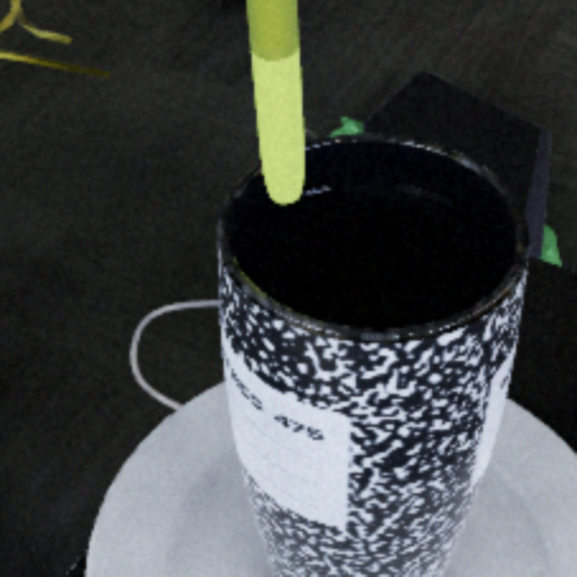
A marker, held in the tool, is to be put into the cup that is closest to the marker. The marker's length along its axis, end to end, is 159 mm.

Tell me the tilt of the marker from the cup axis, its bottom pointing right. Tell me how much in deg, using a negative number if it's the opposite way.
3

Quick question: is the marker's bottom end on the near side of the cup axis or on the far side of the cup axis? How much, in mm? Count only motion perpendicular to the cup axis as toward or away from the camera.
Far side, 8 mm

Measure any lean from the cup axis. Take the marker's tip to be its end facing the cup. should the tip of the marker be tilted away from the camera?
no

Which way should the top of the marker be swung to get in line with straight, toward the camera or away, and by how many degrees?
Away from the camera, 3°
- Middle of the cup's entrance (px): (372, 223)
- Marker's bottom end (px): (285, 195)
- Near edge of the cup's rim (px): (375, 327)
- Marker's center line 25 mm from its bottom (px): (280, 126)
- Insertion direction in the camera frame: [0.01, 0.79, 0.61]
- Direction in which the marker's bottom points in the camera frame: [0.06, 0.75, 0.65]
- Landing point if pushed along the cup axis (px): (285, 203)
